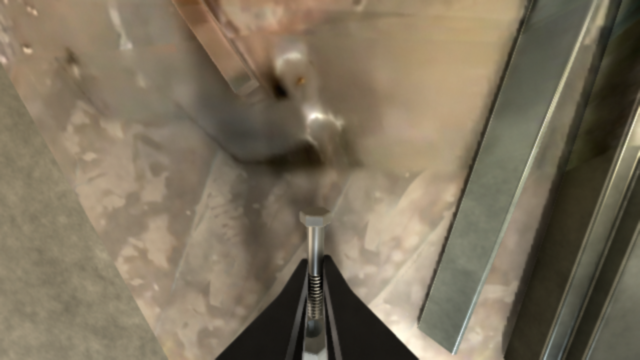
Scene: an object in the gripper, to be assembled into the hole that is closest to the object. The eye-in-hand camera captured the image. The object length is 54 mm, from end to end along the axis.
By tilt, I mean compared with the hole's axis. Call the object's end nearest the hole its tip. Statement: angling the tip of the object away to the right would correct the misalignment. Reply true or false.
true

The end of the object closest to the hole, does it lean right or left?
It leans left.

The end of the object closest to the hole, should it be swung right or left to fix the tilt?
It should be swung right.

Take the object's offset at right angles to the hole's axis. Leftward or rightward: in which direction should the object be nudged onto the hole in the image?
Leftward

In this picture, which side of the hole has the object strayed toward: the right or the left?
It has strayed toward the right.

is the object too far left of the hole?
no
